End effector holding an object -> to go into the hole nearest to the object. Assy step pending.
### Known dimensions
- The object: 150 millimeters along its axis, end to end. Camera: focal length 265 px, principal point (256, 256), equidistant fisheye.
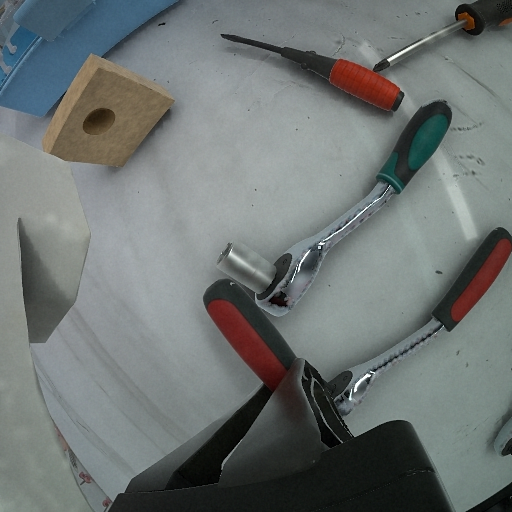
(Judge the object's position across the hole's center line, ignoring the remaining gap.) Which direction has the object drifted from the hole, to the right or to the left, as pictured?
It has drifted to the right.

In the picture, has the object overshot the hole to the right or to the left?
It has overshot to the right.

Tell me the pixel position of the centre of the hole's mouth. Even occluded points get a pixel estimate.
(99, 121)

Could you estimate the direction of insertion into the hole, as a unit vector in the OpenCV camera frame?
[-0.58, -0.81, 0.10]

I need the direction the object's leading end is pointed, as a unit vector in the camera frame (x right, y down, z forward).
[-0.59, -0.80, 0.08]

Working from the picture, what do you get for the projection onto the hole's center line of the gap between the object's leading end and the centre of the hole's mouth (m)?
0.1139 m

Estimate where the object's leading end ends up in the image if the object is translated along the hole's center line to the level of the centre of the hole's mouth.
(109, 115)

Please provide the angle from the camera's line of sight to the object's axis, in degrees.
85 deg

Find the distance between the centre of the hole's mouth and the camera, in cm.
16.8 cm

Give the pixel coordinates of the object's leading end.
(213, 284)

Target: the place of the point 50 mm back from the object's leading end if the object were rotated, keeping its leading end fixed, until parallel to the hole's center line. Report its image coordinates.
(282, 378)

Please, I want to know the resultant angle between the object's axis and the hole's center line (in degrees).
1 deg
